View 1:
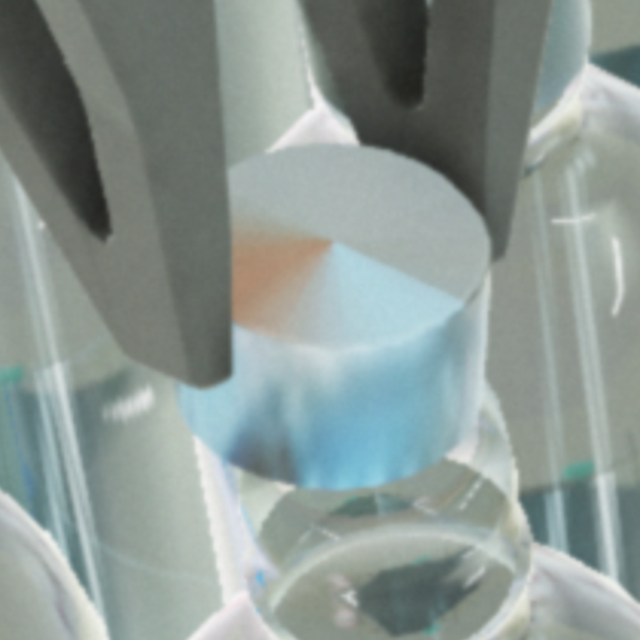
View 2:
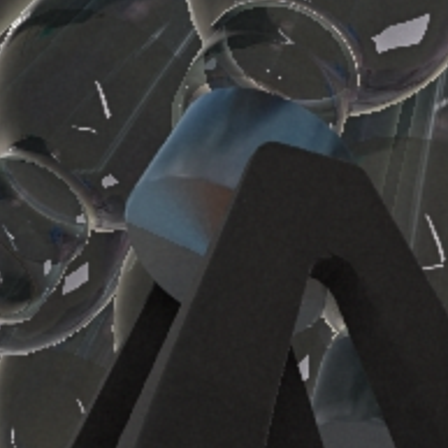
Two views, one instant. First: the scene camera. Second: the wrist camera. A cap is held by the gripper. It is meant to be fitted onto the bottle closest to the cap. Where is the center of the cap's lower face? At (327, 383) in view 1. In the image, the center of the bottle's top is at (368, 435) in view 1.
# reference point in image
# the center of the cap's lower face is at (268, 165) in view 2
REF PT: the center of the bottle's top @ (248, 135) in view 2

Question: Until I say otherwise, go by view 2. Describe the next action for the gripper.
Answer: Swing the cap's rear end 3° to the right and 8° nearer to the camera, pivoting on its leading end. Move the cap 4 mm to the left. Then push it straight on.
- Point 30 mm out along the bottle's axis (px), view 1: (330, 197)
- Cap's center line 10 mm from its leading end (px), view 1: (331, 300)
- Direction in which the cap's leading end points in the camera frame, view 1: [-0.02, 0.73, 0.69]
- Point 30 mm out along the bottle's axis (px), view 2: (171, 296)
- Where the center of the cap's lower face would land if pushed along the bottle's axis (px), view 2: (276, 148)
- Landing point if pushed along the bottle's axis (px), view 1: (332, 413)
